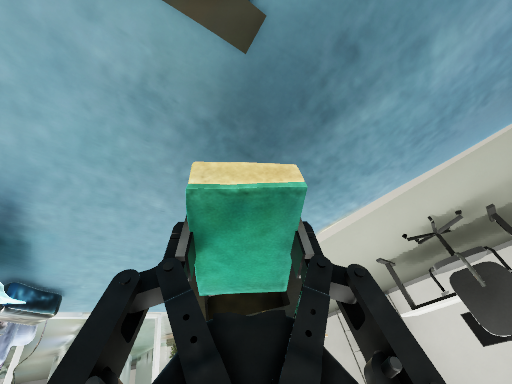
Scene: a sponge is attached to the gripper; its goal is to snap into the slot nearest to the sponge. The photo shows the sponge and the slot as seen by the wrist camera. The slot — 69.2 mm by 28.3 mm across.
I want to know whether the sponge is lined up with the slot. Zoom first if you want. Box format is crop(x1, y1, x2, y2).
crop(130, 130, 360, 360)
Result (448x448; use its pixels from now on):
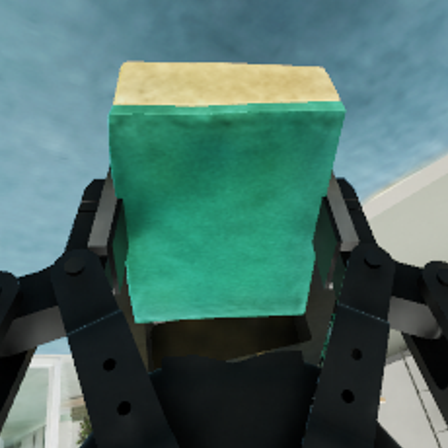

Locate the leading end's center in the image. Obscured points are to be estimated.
(219, 291)

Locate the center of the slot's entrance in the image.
(226, 323)

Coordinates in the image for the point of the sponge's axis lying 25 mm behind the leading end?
(220, 252)

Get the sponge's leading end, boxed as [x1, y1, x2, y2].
[133, 262, 303, 325]

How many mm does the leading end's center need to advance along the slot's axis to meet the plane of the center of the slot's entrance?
Unclear at this size: roughly 3 to 25 mm. A closer look would settle it.

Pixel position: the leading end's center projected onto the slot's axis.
(227, 312)

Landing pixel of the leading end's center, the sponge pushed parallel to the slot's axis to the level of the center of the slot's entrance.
(218, 302)

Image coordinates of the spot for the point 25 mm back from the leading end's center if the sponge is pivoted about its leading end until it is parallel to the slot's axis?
(219, 267)

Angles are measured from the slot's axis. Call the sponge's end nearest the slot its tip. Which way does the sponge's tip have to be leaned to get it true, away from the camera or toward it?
Away

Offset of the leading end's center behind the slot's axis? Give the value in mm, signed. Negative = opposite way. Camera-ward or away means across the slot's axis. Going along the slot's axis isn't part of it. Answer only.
8.6

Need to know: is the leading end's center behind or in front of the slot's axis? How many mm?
8.6 mm behind

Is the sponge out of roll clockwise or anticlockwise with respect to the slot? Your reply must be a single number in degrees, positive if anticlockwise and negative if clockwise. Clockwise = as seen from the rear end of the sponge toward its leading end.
-8.6

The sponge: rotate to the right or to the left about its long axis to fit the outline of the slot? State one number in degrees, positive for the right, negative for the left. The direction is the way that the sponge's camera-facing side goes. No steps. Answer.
8.6

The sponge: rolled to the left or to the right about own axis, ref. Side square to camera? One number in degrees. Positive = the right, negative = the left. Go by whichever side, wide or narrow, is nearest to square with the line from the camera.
3.6
